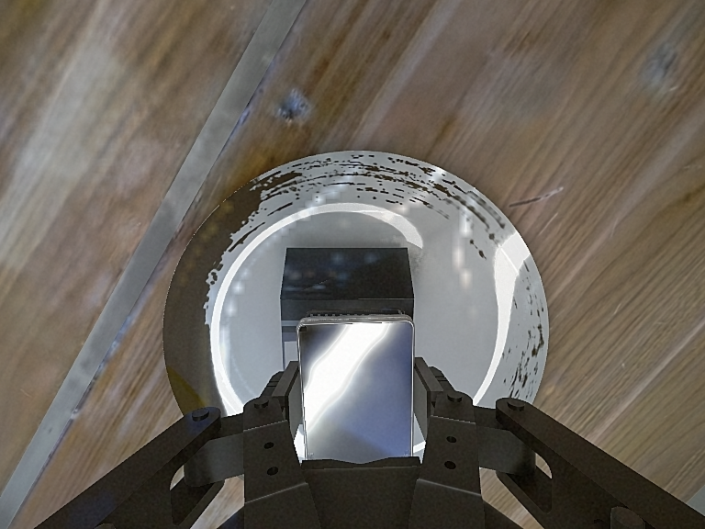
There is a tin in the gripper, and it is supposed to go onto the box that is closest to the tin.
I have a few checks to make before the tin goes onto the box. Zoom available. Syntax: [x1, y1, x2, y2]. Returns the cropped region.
[170, 200, 480, 510]
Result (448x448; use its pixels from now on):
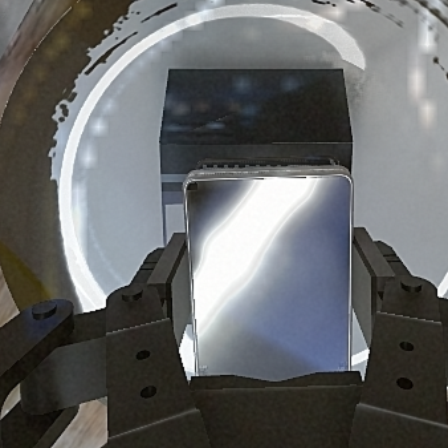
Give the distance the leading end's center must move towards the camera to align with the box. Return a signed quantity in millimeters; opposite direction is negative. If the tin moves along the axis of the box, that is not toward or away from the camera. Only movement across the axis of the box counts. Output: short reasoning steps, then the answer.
Leading end at [269, 251], box at [256, 236]
Gap along the axis ≈ 20.9 mm
Pushed straight on, it lands at [268, 224]
Its miss has a component of 11.5 px closer to the camera
Scale that way ≈ 2.24 px/mm
Offset = 11.5 / 2.24 = 5.1 mm
So: -5.1
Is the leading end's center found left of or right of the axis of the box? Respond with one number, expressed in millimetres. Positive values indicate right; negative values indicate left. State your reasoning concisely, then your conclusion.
Leading end at [269, 251], box at [256, 236]
Gap along the axis ≈ 20.9 mm
Pushed straight on, it lands at [268, 224]
Its miss has a component of 11.8 px right
Scale that way ≈ 2.41 px/mm
Offset = 11.8 / 2.41 = 4.9 mm
So: 4.9
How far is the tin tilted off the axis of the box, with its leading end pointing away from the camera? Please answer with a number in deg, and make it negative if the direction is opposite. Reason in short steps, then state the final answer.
If it were straight, the tin would be seen about 31° from end-on
It's seen about 32° from end-on
Its rear end leans 32 - 31 = 1° farther from the camera, so its leading end points closer to the camera
So: -1
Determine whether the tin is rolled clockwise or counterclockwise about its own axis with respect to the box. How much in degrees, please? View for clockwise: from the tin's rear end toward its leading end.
counterclockwise, 2°
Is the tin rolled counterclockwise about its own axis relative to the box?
yes
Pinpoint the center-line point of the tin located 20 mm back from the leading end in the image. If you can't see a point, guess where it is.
[271, 287]
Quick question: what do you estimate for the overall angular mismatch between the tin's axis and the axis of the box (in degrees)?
1°
